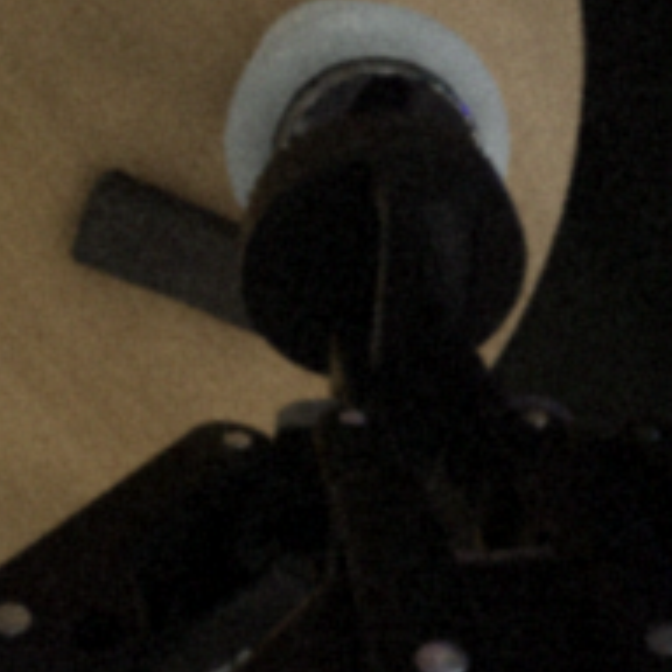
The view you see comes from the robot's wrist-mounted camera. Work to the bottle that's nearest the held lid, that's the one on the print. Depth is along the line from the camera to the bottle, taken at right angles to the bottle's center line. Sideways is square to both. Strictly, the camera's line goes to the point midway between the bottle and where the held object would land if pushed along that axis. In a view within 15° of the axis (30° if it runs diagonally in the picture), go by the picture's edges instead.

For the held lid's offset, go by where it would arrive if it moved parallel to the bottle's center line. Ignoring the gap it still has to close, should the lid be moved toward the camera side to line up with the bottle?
Yes

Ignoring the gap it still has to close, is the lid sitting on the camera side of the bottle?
No

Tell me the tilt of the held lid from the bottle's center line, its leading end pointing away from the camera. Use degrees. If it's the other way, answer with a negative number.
-16.7

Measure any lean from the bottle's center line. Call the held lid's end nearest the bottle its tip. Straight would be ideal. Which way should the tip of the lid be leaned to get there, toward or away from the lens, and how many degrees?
Away from the lens, 16.7°

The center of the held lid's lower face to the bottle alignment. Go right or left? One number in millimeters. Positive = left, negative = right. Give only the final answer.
-7.1

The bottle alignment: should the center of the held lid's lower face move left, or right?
right
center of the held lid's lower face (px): [376, 229]
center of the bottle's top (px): [382, 173]
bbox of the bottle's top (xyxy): [276, 69, 484, 272]
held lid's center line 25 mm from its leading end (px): [388, 291]
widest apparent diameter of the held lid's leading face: 266 px
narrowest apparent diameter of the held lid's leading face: 220 px
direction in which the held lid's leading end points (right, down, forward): [0.04, -0.64, 0.76]

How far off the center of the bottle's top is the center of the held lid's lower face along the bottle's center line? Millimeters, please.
Hard to tell from nearly end-on: probably 8 to 31 mm. A look from the side would help.
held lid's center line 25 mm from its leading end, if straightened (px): [387, 262]
